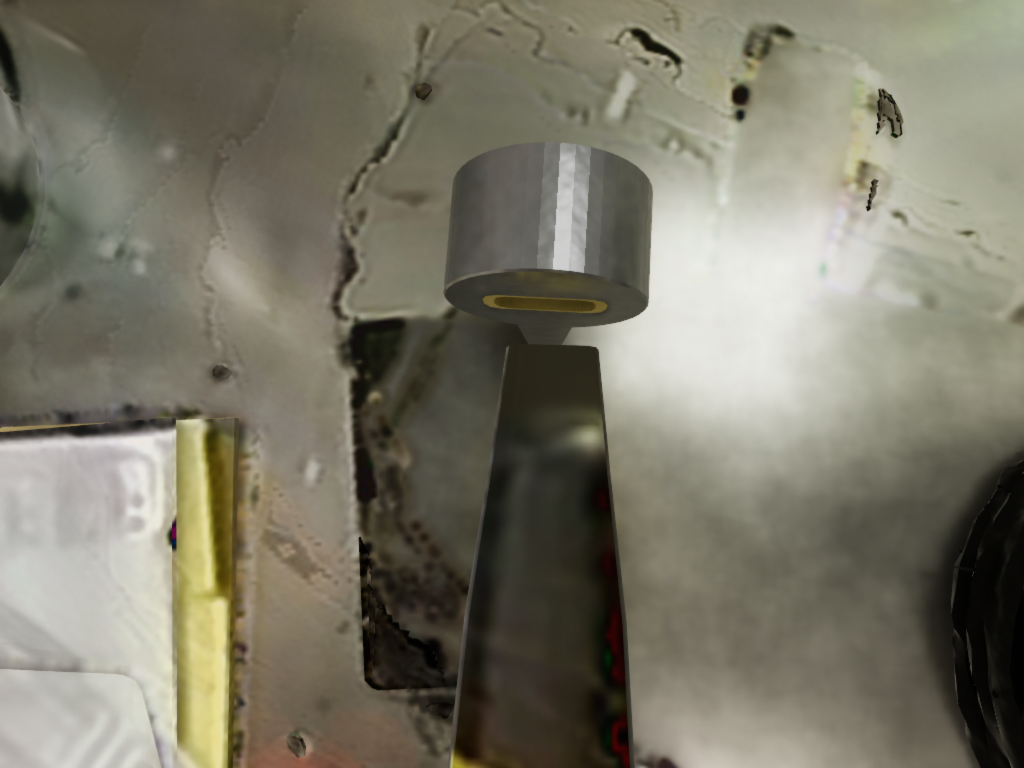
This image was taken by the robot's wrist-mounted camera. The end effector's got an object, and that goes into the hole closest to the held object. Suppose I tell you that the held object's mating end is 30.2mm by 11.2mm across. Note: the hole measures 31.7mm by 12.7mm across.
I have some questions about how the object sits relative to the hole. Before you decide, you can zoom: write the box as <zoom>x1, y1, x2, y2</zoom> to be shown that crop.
<zoom>200, 188, 780, 768</zoom>
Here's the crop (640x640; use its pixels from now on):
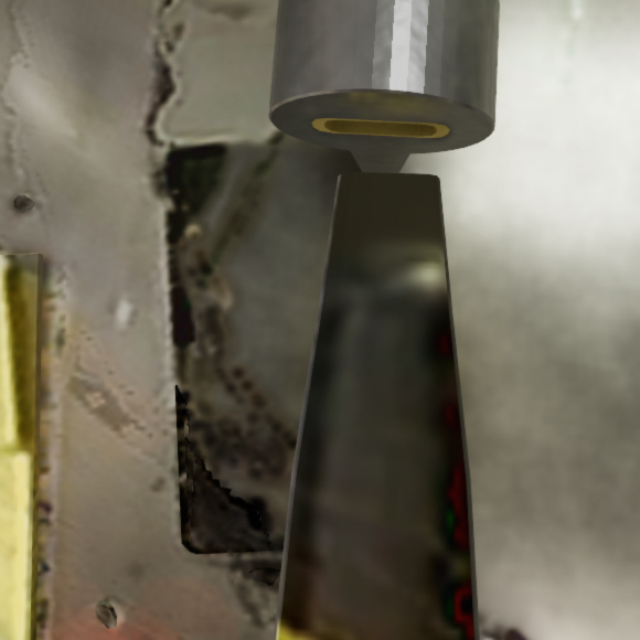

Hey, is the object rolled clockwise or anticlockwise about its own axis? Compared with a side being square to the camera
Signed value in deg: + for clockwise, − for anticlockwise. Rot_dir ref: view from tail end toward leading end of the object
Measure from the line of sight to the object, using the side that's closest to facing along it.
1

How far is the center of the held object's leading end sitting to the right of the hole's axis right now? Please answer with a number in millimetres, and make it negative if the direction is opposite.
3

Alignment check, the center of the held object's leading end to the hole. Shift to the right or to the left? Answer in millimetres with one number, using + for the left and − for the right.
3

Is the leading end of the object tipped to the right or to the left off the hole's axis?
Left

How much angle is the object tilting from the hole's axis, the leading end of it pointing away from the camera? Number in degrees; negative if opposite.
9

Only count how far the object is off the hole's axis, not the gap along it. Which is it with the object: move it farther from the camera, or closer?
Move it farther from the camera, 3 mm.

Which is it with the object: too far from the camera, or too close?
Too close to the camera, 3 mm.

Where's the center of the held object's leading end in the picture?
x=388, y=179

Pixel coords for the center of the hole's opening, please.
x=380, y=128

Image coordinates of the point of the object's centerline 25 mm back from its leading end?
x=386, y=268

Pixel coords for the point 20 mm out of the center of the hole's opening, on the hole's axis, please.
x=375, y=198

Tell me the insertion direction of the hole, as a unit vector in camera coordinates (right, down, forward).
[0.07, -0.99, 0.12]

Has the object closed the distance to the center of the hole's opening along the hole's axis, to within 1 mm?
No

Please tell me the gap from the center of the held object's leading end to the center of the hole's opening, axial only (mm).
15 mm

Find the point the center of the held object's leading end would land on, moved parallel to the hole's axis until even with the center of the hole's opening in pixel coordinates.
x=391, y=126
